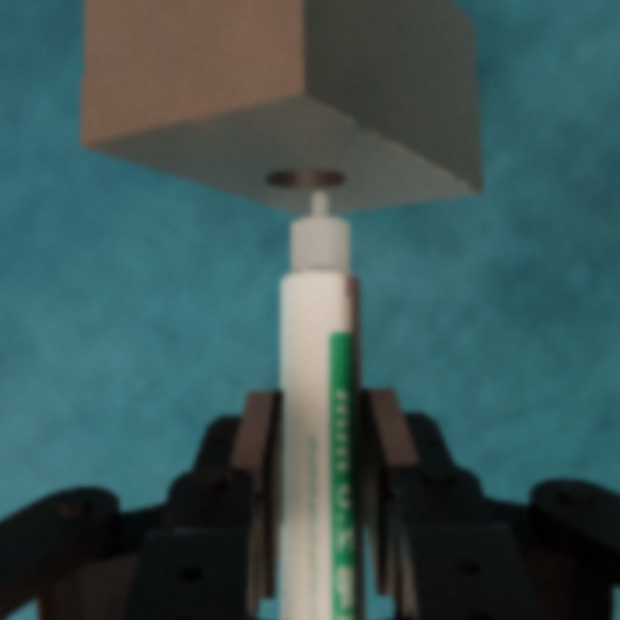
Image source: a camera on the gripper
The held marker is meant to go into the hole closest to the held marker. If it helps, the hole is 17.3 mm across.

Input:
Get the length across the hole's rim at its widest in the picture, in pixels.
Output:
80
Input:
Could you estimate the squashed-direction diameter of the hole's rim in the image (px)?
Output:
20
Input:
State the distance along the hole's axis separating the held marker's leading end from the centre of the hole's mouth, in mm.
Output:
3.2
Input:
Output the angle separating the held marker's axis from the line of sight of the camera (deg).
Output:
71
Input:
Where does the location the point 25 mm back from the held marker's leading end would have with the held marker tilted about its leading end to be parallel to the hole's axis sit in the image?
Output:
(321, 308)
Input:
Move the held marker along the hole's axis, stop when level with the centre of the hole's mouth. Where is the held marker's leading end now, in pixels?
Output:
(319, 176)
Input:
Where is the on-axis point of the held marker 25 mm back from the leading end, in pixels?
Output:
(320, 306)
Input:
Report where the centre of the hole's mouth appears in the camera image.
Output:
(305, 179)
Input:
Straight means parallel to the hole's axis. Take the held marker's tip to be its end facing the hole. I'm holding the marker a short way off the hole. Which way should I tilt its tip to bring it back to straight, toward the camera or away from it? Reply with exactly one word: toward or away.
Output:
toward
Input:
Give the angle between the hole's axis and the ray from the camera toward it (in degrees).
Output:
76
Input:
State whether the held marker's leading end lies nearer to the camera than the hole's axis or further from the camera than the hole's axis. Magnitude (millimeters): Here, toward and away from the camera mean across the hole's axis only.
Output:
Unclear from this view: somewhere between 8.0 mm nearer and 5.0 mm further. A closer look or another angle would help.
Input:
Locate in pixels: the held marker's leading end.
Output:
(319, 191)
